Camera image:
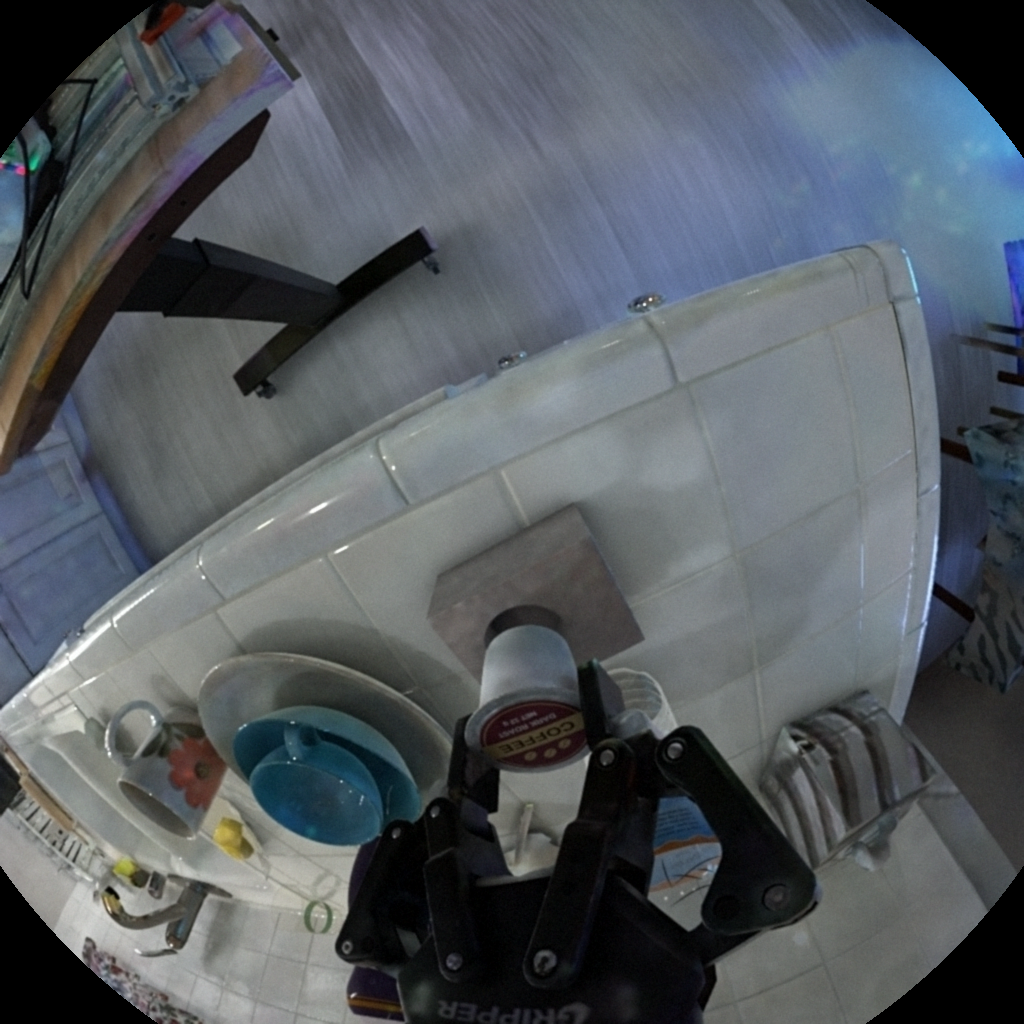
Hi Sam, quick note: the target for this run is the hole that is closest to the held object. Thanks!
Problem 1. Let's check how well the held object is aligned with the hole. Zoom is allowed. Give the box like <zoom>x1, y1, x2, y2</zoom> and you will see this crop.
<zoom>380, 540, 650, 810</zoom>
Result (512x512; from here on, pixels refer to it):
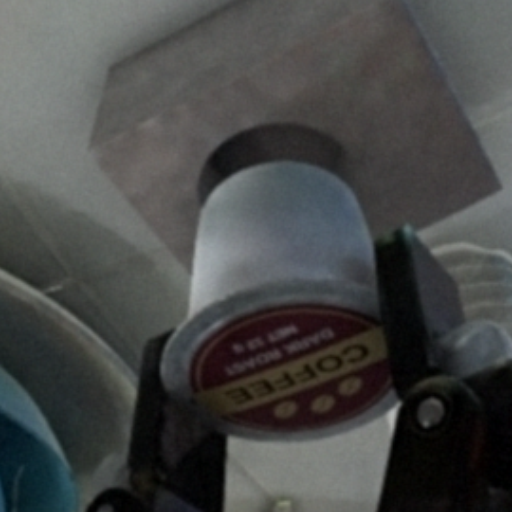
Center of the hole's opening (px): (278, 189)
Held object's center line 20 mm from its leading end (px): (286, 281)
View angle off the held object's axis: 41°
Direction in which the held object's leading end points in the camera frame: [-0.04, -0.37, 0.93]
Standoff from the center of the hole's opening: 20.1 mm
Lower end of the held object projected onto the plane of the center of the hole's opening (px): (275, 171)
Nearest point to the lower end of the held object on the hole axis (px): (283, 240)
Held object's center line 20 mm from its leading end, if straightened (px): (285, 279)
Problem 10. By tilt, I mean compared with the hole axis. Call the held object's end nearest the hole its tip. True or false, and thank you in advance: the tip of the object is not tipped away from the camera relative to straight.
True
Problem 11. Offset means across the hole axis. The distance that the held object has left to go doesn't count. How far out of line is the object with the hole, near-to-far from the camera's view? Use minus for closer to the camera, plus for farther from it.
-5.9 mm
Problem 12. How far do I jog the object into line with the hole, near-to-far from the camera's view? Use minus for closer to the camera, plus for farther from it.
+5.9 mm
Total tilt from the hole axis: 2°
